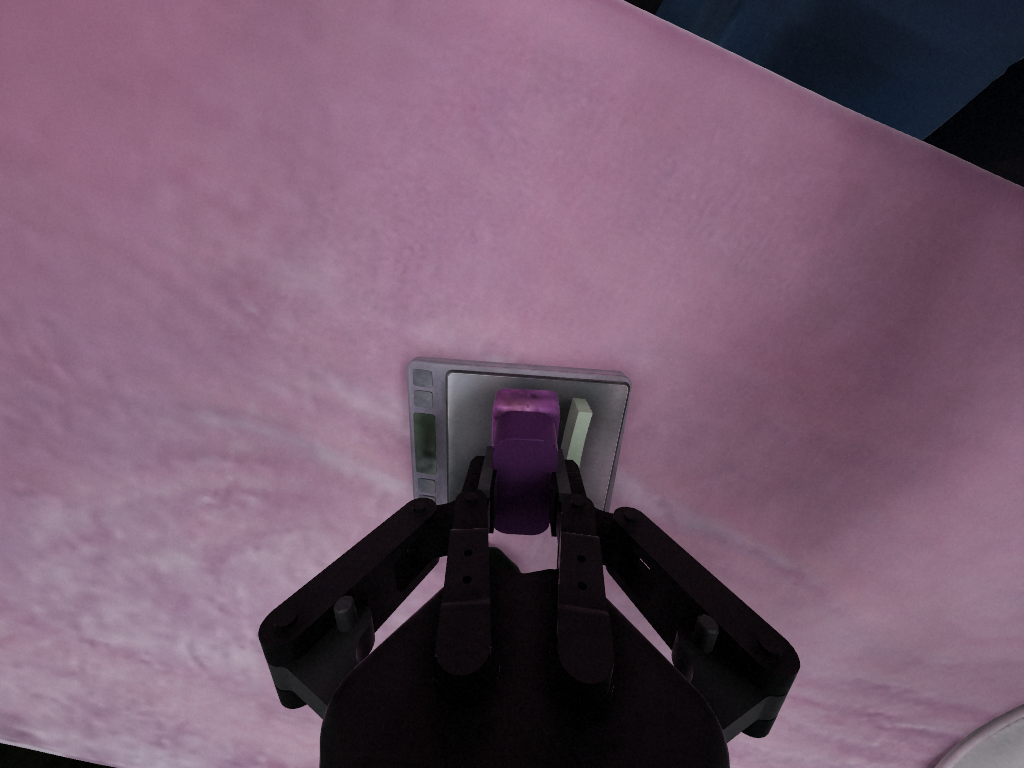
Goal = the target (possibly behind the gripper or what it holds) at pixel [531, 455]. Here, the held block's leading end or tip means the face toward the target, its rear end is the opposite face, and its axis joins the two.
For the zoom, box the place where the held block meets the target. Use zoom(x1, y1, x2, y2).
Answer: zoom(350, 260, 720, 630)
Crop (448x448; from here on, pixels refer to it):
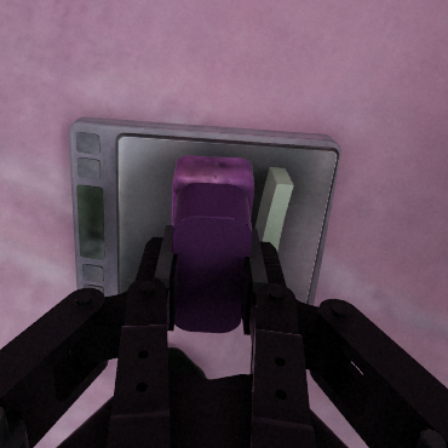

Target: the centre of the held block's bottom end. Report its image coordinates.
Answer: (210, 214)

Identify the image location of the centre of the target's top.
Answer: (220, 236)

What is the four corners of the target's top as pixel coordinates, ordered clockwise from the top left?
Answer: (114, 133), (341, 146), (308, 323), (116, 312)

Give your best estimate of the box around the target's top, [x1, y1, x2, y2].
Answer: [114, 133, 341, 323]

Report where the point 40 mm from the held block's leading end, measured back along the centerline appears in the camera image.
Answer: (210, 280)

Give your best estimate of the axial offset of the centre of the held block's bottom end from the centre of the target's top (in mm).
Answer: 7.8 mm

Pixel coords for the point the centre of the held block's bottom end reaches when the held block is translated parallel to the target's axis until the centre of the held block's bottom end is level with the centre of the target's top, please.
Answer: (210, 206)

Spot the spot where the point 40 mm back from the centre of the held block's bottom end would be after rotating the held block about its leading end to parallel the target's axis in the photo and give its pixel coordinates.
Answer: (213, 267)

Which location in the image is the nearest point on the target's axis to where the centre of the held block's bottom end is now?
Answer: (220, 245)

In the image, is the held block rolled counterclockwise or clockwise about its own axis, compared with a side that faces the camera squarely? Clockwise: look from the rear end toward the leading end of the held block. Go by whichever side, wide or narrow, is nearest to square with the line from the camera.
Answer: Clockwise

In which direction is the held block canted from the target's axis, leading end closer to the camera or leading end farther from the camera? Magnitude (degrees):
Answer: Closer, 9 degrees

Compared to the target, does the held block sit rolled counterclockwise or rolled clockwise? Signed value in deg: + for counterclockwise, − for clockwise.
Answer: 1

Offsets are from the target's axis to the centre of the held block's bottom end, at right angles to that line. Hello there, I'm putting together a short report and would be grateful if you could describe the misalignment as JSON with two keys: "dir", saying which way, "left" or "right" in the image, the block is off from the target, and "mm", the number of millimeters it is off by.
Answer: {"dir": "left", "mm": 3.8}

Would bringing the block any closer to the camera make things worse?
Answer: Yes

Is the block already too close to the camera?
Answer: Yes
